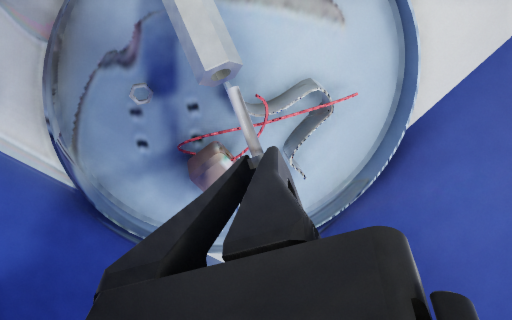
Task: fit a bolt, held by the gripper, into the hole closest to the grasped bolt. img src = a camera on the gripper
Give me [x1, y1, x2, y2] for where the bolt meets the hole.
[170, 20, 300, 150]
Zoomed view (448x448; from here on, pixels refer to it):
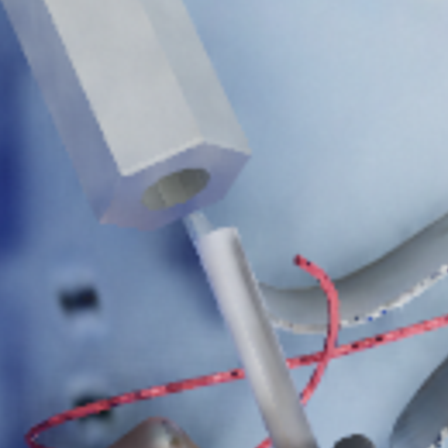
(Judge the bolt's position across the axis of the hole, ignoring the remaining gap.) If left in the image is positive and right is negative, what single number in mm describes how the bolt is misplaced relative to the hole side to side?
-1.9 mm
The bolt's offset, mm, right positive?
1.9 mm
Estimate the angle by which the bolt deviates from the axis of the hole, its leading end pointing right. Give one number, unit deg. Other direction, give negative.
3
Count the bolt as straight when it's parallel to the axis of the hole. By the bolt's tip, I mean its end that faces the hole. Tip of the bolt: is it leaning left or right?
Right.
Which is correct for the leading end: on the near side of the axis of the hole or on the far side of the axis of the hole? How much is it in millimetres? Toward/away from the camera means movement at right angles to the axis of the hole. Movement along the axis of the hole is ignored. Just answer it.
far side, 0.3 mm
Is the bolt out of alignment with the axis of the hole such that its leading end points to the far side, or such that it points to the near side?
near side
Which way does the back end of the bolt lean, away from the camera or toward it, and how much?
Away from the camera, 13 degrees.
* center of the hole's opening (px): [175, 188]
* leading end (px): [214, 234]
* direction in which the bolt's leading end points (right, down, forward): [-0.36, -0.93, -0.02]
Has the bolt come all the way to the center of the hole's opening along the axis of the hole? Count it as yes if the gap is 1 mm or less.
no
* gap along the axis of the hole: 6.7 mm
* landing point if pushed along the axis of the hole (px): [191, 182]
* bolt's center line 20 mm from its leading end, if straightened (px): [287, 396]
